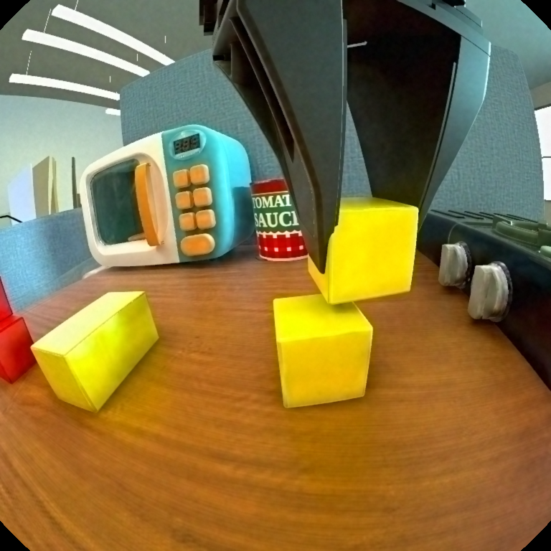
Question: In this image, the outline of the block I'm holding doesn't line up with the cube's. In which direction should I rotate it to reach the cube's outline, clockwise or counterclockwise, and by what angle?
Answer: Clockwise, 4°.
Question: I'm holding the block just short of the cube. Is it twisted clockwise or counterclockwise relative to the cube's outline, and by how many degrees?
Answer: Counterclockwise, 4 degrees.
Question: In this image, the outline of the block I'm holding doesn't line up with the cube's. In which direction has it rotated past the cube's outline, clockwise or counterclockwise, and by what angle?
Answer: Counterclockwise, 4°.
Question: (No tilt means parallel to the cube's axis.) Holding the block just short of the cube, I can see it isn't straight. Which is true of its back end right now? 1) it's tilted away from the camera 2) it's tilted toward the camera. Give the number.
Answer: 2
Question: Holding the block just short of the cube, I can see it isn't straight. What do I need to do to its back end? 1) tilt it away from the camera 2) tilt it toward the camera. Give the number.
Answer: 1
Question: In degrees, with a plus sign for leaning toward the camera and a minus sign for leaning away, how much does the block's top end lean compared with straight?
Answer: +4°
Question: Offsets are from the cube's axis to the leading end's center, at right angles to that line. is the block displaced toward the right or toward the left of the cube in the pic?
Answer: toward the right
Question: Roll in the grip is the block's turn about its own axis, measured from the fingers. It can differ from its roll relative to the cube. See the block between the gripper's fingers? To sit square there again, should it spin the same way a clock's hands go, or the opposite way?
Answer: It should spin the opposite way to a clock's hands, by 8°.
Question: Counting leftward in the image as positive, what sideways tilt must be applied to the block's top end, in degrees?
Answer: 2°
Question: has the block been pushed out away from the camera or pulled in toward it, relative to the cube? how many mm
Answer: pushed out away from the camera, 13.7 mm
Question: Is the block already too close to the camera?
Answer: No
